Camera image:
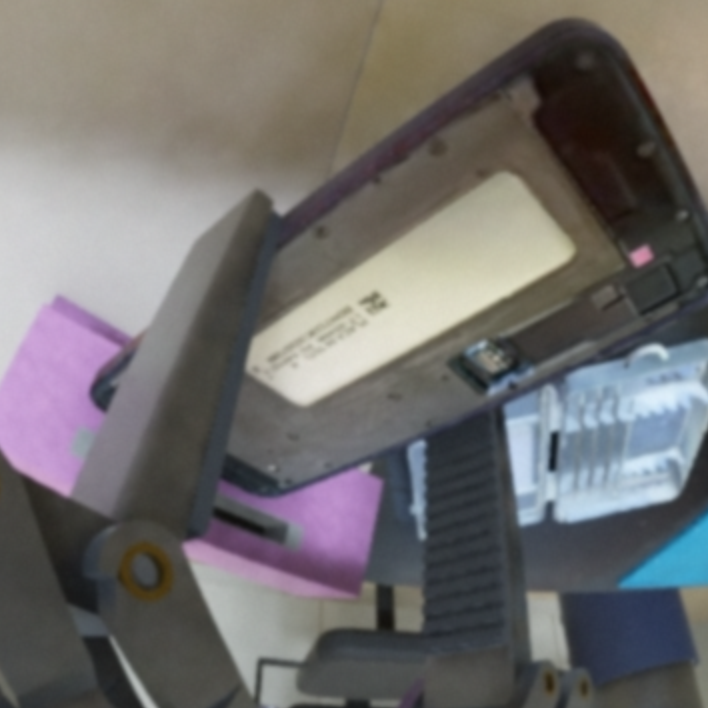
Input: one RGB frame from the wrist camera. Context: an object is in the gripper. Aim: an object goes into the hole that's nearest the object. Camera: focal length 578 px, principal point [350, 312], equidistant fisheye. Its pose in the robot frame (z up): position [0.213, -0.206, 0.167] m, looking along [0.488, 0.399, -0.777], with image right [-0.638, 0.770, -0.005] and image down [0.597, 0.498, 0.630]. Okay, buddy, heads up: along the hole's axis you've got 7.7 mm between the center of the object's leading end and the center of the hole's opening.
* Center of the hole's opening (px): [194, 495]
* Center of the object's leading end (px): [180, 447]
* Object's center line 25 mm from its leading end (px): [230, 420]
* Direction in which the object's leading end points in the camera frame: [-0.74, 0.45, 0.51]
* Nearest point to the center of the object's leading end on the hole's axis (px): [203, 493]
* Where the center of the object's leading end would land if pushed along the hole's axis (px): [171, 451]
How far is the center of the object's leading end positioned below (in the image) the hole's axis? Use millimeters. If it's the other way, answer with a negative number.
-15.4
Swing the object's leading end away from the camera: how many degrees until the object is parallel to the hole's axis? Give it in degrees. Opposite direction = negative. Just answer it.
+14
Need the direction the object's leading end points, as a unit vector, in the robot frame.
[0.98, -0.14, -0.11]
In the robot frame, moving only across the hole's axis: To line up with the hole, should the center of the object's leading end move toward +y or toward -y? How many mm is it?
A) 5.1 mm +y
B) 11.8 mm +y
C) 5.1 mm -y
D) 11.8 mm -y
B
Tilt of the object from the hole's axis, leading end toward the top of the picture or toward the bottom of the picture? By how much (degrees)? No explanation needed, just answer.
3° down
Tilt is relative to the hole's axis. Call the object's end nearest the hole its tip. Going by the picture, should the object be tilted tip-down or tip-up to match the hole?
tip-up
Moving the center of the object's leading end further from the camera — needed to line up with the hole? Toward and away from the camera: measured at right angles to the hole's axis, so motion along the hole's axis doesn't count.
Yes
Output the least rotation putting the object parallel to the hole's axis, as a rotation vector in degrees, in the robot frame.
[3, 12, 8]
